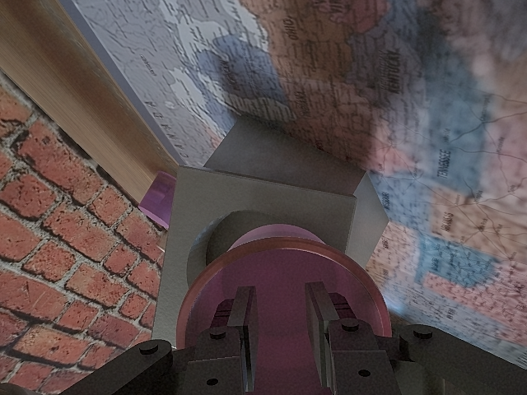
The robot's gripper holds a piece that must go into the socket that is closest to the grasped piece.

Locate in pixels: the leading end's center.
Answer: [279, 282]
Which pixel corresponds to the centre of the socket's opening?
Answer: [248, 275]
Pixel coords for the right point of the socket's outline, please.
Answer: [314, 277]
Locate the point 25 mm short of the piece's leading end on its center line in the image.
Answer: [280, 306]
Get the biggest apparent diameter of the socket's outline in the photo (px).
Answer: 132
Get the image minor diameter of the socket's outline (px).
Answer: 125
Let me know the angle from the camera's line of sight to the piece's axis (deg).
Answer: 22
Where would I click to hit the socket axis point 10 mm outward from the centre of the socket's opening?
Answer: [244, 280]
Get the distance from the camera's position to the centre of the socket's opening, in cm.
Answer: 20.0 cm
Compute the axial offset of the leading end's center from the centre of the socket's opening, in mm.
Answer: 12.6
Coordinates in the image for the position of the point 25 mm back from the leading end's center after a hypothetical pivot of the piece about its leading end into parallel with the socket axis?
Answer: [271, 298]
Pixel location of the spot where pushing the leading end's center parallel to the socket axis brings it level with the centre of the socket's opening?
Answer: [282, 275]
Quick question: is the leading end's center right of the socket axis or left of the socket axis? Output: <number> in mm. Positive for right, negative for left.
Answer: 16.9
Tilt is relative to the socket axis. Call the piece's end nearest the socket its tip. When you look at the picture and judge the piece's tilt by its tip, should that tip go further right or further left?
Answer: The tip should go further right.
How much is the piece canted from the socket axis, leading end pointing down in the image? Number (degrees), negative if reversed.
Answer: -7
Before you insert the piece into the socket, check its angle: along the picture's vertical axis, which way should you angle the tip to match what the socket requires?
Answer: Down
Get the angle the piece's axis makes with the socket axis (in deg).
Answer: 11
